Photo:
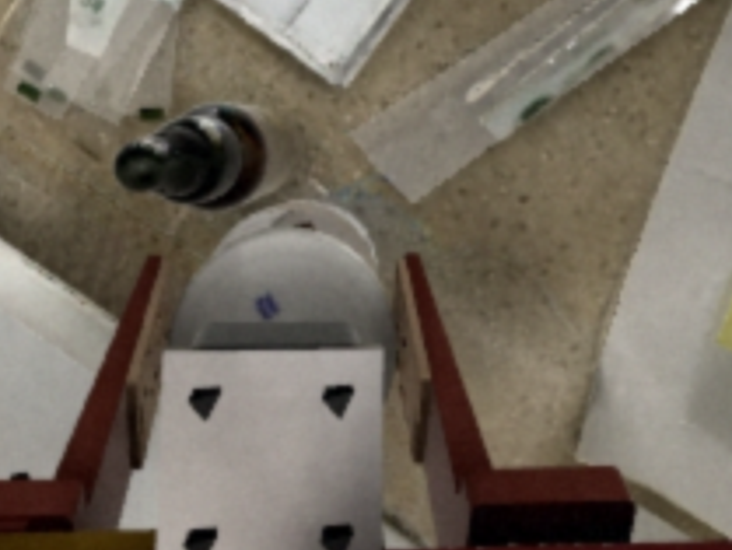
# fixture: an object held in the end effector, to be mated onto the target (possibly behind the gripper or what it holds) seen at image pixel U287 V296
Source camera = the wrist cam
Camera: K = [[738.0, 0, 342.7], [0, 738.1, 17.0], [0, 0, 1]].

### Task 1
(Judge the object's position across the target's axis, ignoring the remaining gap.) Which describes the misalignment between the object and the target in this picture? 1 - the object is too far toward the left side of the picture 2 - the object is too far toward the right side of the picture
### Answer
2
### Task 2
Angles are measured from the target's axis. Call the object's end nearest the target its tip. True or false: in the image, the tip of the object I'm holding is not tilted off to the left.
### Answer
False
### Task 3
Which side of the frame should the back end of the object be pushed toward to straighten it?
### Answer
Left
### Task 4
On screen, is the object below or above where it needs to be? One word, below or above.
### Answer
below
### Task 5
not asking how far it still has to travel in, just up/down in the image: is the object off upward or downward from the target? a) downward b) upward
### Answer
a
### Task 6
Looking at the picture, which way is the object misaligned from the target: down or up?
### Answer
Down
